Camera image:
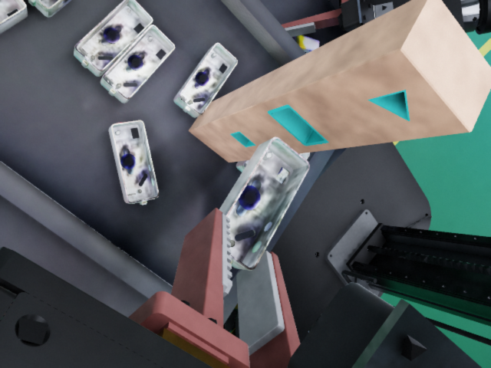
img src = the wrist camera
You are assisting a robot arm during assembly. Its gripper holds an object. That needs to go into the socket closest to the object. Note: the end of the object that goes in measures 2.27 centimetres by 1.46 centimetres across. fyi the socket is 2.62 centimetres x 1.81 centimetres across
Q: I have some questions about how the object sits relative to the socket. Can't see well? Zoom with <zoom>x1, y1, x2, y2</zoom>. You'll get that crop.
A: <zoom>140, 30, 440, 330</zoom>
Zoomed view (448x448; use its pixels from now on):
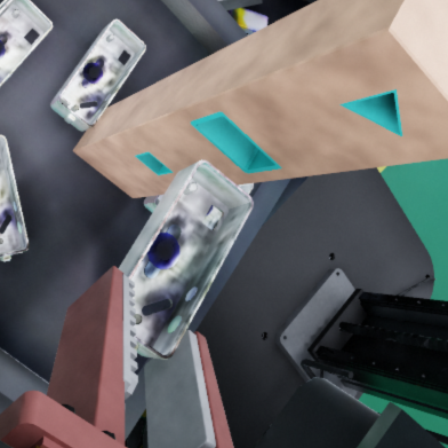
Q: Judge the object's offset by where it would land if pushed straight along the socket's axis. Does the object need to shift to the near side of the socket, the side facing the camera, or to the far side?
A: far
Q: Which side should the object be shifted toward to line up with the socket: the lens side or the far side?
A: the far side
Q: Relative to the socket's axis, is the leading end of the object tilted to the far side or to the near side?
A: far side
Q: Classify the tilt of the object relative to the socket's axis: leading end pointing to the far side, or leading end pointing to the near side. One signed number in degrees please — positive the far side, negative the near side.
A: 5
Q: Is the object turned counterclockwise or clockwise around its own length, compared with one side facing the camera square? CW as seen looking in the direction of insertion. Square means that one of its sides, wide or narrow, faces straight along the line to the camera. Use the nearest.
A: clockwise
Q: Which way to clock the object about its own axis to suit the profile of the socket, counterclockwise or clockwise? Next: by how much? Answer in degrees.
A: 7° clockwise
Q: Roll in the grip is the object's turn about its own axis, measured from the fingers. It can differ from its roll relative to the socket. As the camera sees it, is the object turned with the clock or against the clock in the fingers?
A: against
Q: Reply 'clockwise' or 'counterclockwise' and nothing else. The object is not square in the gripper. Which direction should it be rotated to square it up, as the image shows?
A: clockwise
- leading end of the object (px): (219, 181)
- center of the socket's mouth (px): (234, 144)
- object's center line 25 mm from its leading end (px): (181, 246)
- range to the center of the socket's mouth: 20.4 cm
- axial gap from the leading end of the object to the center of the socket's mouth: 20 mm
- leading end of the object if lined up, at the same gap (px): (206, 192)
